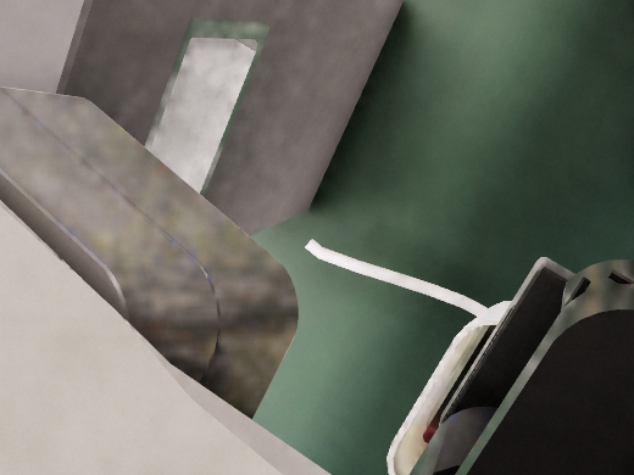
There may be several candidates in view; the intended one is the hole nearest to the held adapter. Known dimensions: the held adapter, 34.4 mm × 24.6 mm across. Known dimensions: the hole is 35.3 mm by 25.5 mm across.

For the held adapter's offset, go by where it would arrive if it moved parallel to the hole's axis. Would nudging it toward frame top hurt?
No
